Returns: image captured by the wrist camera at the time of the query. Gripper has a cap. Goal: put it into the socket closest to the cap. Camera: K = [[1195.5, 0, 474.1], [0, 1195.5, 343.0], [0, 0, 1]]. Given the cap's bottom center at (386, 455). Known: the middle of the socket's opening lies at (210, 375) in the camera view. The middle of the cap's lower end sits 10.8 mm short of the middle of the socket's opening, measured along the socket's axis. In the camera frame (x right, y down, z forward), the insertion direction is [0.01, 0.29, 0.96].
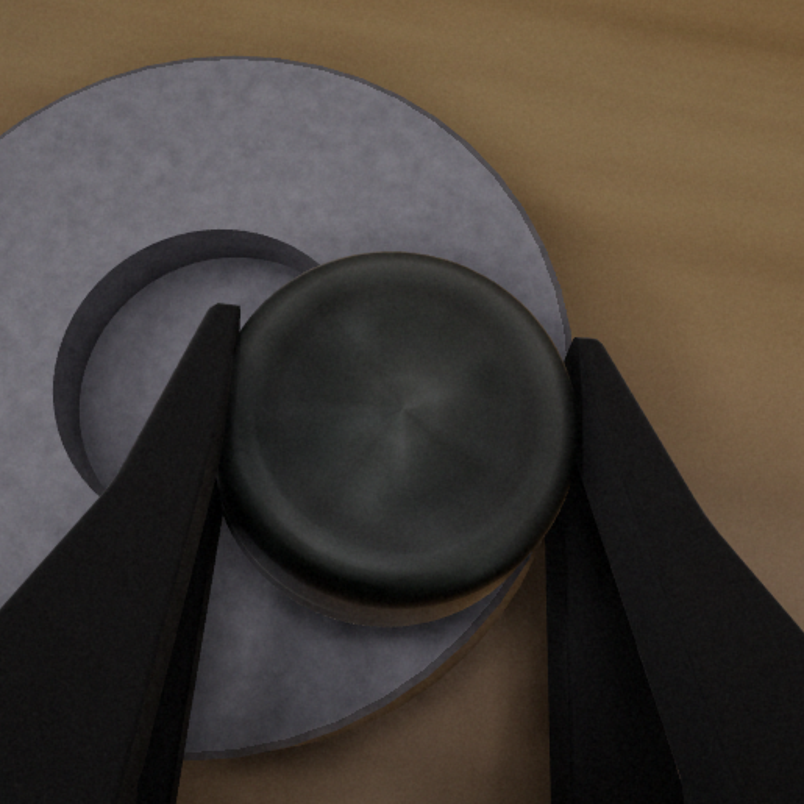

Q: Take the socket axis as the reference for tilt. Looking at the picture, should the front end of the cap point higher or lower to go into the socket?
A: higher

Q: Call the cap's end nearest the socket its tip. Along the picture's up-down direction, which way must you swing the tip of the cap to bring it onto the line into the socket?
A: Upward

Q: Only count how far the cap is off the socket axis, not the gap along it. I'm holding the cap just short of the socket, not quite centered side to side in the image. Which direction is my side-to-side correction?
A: Leftward.

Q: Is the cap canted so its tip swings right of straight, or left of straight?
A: Left

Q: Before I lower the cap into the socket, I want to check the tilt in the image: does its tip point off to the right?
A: No

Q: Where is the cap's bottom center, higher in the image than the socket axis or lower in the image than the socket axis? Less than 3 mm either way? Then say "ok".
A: lower

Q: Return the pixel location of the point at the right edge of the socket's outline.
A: (368, 375)

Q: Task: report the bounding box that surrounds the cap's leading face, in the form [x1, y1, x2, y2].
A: [214, 300, 552, 627]

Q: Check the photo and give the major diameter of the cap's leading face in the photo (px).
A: 340

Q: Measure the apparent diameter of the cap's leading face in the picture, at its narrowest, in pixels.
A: 326

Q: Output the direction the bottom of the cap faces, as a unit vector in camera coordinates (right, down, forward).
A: [-0.17, 0.36, 0.92]

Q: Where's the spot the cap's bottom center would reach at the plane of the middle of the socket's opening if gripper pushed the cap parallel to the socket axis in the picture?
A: (393, 472)
